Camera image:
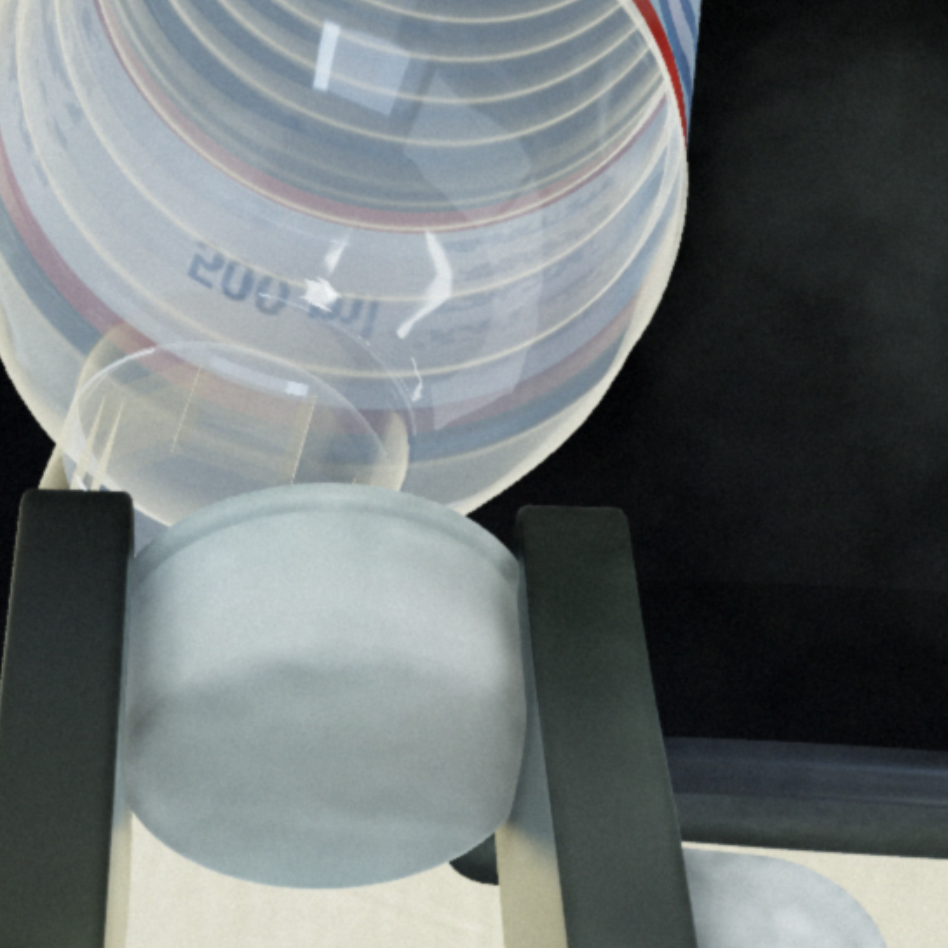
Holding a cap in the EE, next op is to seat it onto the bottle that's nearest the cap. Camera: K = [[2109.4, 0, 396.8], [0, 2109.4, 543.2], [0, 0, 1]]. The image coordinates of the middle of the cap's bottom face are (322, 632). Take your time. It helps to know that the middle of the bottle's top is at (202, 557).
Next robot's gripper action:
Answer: Tilt the cap's back end 12° left, pivoting on its leading end. Shift the cap 9 mm left and 5 mm away from the camera. Then guide it straight on.
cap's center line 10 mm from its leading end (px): (326, 750)
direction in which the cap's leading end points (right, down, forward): [-0.04, -0.73, 0.68]
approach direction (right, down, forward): [0.15, -0.68, 0.72]
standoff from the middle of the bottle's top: 8 mm
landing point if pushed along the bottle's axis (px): (343, 548)
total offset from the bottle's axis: 11 mm
